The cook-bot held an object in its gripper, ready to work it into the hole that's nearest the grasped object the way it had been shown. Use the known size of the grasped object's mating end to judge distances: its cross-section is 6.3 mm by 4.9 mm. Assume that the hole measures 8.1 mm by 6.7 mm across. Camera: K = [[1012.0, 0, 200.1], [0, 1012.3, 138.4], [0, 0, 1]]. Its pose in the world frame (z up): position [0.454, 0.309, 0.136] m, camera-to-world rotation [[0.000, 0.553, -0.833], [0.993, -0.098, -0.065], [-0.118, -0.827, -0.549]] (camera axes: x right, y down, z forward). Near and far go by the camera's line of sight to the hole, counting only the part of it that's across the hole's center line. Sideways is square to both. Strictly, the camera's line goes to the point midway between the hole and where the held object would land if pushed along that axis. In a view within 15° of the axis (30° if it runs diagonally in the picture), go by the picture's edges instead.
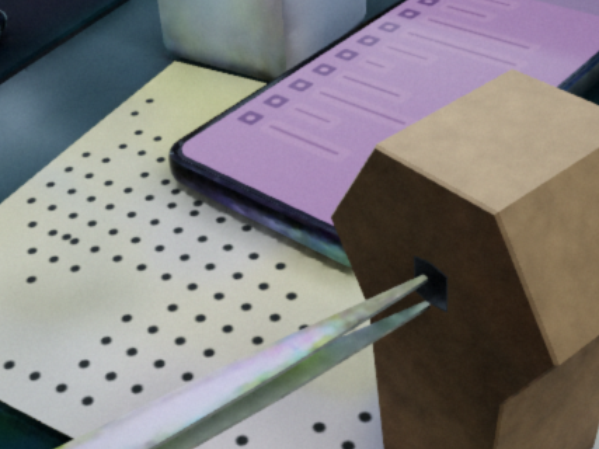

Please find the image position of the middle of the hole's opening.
(430, 283)
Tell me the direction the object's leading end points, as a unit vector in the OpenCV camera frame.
[0.87, -0.37, 0.31]
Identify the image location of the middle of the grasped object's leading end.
(427, 290)
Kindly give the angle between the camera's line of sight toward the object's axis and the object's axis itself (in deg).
64
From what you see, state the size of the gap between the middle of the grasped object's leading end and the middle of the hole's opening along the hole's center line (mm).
1
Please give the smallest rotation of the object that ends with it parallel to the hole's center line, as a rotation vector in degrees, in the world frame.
[-2, -1, 8]
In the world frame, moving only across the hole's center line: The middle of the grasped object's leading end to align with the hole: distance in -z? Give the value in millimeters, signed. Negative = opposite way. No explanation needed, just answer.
0
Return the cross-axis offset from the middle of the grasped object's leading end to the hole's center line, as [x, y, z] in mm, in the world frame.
[-0.6, -0.4, 0.1]
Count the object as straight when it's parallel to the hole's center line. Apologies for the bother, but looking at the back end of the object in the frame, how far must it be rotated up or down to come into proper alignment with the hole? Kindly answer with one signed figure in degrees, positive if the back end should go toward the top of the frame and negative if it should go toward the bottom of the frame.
-5°
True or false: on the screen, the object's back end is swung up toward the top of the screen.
True
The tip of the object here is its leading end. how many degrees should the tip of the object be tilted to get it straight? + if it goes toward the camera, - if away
-7°
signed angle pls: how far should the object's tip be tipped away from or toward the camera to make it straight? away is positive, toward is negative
+7°
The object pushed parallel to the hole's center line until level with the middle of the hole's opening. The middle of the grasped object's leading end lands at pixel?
(433, 286)
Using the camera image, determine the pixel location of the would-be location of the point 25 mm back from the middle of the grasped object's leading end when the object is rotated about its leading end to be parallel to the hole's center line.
(308, 368)
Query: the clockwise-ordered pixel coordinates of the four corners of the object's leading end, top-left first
(422, 273), (428, 277), (431, 308), (426, 303)
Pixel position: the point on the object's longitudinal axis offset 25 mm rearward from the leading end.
(295, 359)
